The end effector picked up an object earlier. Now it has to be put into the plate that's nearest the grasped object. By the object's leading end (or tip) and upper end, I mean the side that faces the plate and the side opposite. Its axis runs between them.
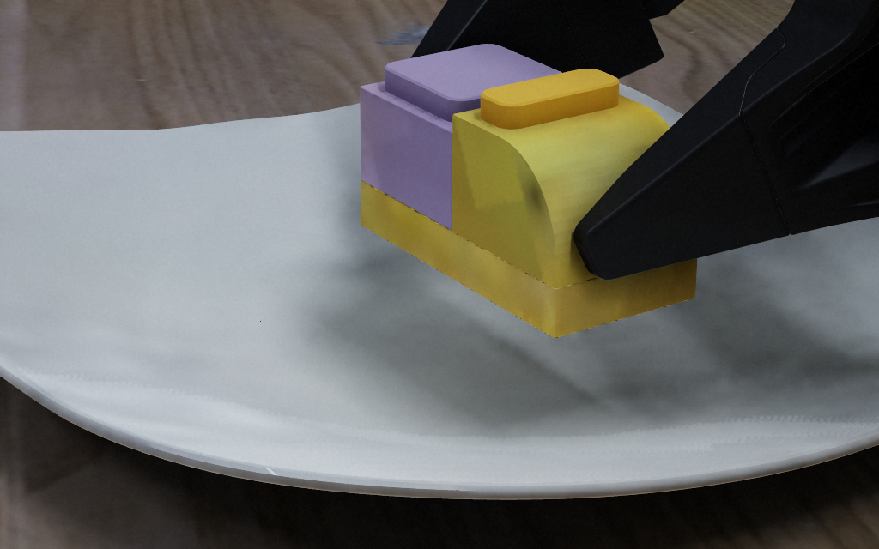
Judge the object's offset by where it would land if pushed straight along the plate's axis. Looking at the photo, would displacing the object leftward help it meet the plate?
Yes

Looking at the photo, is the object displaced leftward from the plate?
No

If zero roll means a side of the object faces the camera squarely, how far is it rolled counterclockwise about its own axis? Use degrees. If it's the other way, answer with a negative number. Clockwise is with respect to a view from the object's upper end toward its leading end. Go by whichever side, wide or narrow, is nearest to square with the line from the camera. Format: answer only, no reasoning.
36

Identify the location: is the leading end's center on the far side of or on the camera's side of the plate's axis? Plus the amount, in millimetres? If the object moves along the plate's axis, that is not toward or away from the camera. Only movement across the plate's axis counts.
34.5 mm to the camera's side

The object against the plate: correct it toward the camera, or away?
away

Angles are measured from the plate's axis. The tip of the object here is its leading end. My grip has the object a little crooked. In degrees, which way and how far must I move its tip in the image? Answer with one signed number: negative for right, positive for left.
3°

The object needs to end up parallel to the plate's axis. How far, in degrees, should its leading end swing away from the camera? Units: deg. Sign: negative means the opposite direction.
-3

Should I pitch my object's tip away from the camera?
No.

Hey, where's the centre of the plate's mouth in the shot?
(470, 264)

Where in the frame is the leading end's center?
(521, 260)

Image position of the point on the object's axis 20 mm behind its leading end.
(523, 161)

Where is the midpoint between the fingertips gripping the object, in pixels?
(484, 209)

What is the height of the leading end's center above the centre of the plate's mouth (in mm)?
13.7

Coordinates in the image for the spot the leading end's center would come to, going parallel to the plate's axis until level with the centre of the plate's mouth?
(517, 328)

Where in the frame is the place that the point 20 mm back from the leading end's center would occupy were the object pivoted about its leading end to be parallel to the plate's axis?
(528, 159)
